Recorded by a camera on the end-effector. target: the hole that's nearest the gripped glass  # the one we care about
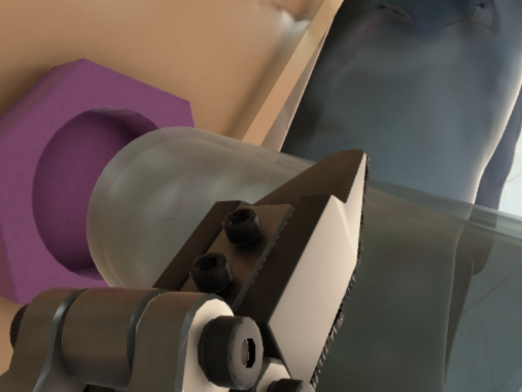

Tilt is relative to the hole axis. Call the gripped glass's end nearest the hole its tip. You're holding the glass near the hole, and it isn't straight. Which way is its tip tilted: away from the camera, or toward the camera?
away
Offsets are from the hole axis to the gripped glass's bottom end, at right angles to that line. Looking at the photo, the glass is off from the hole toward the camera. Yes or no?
No
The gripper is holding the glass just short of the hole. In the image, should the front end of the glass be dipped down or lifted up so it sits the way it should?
down
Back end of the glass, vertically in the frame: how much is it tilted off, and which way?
13°, down
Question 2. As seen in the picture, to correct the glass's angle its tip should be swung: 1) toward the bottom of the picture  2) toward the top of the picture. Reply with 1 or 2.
1
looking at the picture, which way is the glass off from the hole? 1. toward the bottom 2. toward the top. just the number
1
